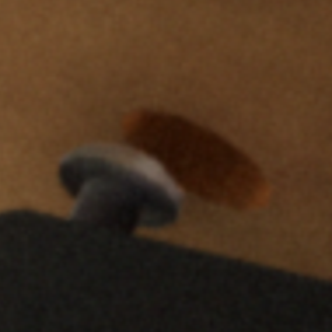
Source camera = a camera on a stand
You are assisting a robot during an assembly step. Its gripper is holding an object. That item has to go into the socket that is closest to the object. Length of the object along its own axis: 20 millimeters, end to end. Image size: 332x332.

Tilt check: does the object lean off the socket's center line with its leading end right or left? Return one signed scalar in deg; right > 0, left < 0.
-10

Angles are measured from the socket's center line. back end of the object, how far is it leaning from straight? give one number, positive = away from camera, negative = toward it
-9°

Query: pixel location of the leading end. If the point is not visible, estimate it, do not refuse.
(127, 167)

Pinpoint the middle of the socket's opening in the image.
(192, 159)

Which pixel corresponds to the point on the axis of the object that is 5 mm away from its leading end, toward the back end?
(103, 216)

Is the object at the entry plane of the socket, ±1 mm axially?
No

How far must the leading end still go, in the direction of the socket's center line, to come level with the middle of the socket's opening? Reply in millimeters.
4.1 mm

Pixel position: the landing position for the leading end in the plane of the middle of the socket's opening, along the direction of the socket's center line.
(155, 131)
